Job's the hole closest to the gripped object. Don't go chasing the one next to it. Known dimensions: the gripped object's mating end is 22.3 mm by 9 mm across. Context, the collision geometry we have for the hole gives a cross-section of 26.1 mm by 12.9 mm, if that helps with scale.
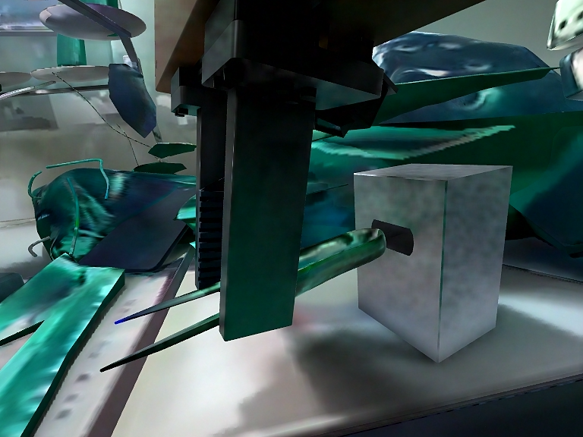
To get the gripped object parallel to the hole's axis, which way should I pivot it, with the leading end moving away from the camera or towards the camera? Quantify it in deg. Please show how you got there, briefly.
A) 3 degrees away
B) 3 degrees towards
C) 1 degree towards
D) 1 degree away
If it were straight, the gripped object would be seen about 49° from end-on
It's seen about 52° from end-on
Its back end leans 52 - 49 = 3° away from the camera, so its leading end points towards the camera
Answer: A
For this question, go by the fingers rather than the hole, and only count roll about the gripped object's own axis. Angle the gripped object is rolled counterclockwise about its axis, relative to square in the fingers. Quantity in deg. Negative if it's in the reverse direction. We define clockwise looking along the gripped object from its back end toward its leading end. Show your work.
Across its leading end, its midline runs from (380, 228) to (382, 245)
Square in the fingers, that would run from (380, 228) to (381, 245)
So it's rolled about 1° counterclockwise
Answer: 1
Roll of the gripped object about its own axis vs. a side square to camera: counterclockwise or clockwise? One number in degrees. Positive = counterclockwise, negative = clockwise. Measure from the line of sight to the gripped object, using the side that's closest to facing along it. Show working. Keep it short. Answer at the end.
Across its leading end, its midline runs from (380, 228) to (382, 245)
Square to the camera, that would run from (377, 228) to (385, 246)
So it's rolled about 30° clockwise
Answer: -30
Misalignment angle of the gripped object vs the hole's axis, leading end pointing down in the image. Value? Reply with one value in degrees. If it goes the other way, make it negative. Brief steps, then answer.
Leading end at (381, 237)
50 mm back along its center line: (288, 274)
If it were straight, that would be at (287, 265)
The difference has a component of 8.2 px down in the image
At about 2.52 px/mm, that's 8.2 / 2.52 = 3.3 mm
Its back end leans asin(3.3 / 50) = 4° that way, so its leading end points up in the image
Answer: -4
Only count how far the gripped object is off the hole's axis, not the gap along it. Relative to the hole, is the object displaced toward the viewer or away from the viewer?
Away from the viewer
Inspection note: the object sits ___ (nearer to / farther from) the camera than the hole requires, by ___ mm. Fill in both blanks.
Farther from, 2.6 mm
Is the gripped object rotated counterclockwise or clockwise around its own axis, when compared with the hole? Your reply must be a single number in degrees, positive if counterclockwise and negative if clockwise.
0
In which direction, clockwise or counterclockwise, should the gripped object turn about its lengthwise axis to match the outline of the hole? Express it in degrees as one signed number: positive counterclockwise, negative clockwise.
0
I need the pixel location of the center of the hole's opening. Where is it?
(390, 236)
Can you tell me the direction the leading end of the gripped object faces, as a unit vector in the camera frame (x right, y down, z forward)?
[0.88, -0.27, 0.39]
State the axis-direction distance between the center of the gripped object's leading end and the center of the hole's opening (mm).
3.1 mm
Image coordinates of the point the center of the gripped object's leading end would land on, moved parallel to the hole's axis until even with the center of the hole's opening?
(386, 235)
